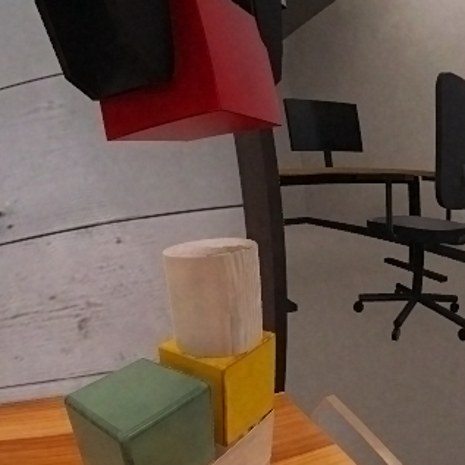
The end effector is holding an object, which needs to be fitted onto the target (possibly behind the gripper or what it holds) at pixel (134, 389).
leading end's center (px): (199,129)
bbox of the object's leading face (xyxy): [106, 109, 282, 141]
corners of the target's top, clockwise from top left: (60,394), (143,354), (213,381), (122,439)
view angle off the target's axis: 59 degrees
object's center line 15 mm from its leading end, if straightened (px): (188,69)
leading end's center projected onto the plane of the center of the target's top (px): (225,376)
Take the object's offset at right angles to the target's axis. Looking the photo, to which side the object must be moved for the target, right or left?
Left
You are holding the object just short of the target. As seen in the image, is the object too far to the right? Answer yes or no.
Yes
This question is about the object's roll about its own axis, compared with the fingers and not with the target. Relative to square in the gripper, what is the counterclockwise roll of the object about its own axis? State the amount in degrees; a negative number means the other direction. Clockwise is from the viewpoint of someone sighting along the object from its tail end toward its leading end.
8
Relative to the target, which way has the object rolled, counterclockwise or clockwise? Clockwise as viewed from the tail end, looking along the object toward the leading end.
counterclockwise
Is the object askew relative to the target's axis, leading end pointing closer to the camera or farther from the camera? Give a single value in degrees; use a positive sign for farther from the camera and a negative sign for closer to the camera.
1
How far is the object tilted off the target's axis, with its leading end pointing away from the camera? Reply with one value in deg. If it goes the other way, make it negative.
1
